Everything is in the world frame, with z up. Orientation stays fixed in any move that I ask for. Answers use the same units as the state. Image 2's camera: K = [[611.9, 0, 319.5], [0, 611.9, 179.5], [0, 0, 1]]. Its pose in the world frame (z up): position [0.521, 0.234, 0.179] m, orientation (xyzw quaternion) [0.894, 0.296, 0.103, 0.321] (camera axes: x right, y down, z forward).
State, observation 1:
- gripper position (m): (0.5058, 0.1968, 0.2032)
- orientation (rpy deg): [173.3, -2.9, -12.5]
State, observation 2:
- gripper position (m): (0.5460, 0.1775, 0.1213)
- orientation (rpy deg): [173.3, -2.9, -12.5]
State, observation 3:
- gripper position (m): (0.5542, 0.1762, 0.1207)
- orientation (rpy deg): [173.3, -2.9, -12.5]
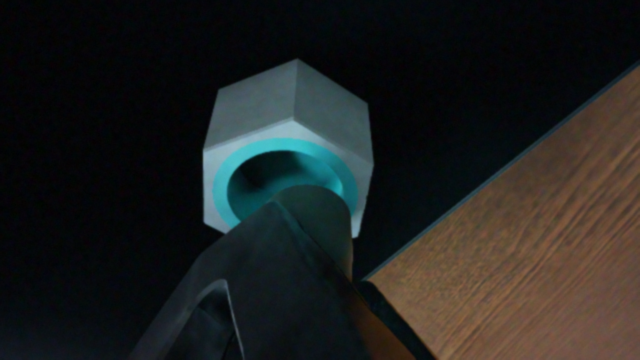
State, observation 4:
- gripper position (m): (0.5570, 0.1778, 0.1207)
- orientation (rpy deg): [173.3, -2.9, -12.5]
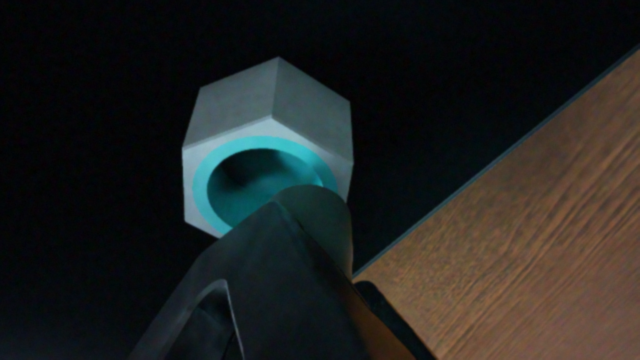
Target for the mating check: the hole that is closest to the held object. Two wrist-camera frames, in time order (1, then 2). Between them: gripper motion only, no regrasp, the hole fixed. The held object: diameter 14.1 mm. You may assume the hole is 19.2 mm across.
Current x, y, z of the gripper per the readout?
(0.5570, 0.1778, 0.1207)
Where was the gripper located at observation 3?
(0.5542, 0.1762, 0.1207)
